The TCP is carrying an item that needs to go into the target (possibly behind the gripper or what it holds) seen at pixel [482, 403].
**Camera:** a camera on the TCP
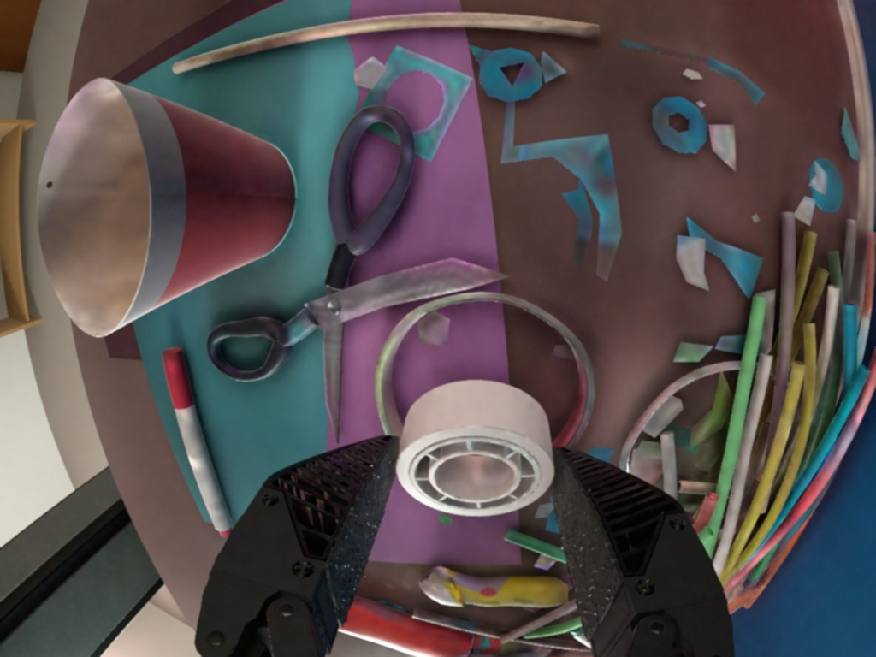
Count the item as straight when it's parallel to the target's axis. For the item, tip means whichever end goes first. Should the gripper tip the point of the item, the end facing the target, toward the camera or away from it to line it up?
Away from it
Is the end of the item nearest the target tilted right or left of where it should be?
left
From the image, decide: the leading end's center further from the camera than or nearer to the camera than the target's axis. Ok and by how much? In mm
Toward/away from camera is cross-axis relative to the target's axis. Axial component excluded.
5.8 mm further
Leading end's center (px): (476, 432)
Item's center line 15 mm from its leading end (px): (475, 466)
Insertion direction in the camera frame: [0.18, -0.27, 0.95]
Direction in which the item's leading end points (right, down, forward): [0.10, -0.56, 0.82]
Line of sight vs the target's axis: 27 degrees
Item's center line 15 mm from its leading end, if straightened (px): (472, 455)
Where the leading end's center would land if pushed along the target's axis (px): (479, 416)
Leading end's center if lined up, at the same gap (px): (479, 419)
